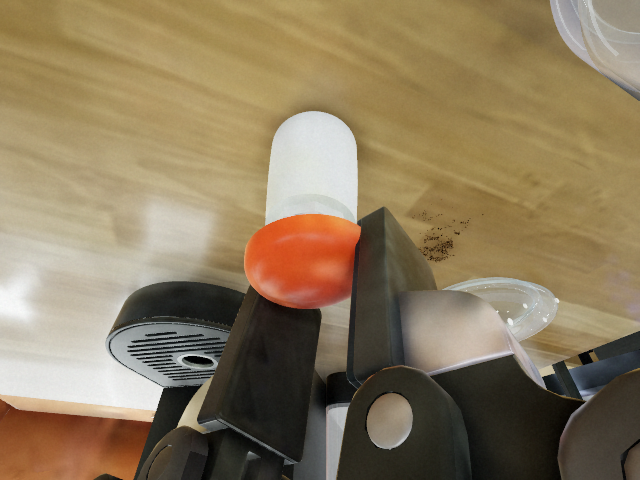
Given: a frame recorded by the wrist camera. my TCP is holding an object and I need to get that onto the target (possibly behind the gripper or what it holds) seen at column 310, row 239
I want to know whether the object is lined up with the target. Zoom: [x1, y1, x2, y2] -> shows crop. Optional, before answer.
[110, 20, 440, 350]
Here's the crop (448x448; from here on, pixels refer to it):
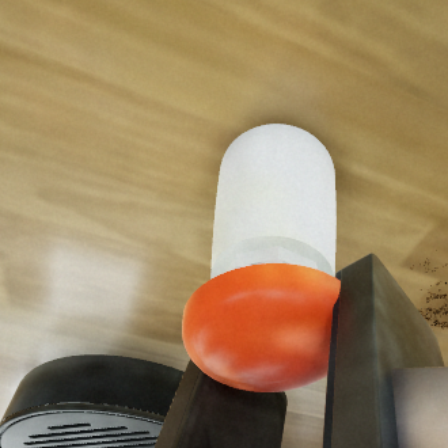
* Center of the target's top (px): (271, 297)
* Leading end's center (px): (271, 319)
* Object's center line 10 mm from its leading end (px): (274, 372)
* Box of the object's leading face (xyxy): [183, 261, 356, 362]
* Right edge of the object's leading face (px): (355, 317)
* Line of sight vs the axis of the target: 48°
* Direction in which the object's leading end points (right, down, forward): [-0.07, -0.79, 0.61]
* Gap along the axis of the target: 18 mm
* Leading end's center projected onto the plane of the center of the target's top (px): (274, 248)
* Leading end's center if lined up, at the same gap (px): (268, 366)

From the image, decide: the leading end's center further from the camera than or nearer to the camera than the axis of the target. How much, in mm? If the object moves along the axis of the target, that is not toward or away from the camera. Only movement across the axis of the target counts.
15 mm nearer

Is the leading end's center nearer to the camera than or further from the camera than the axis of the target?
Nearer

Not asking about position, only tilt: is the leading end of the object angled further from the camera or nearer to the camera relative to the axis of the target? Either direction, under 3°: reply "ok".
Nearer

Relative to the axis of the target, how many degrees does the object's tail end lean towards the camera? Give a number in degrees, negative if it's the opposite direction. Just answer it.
-4
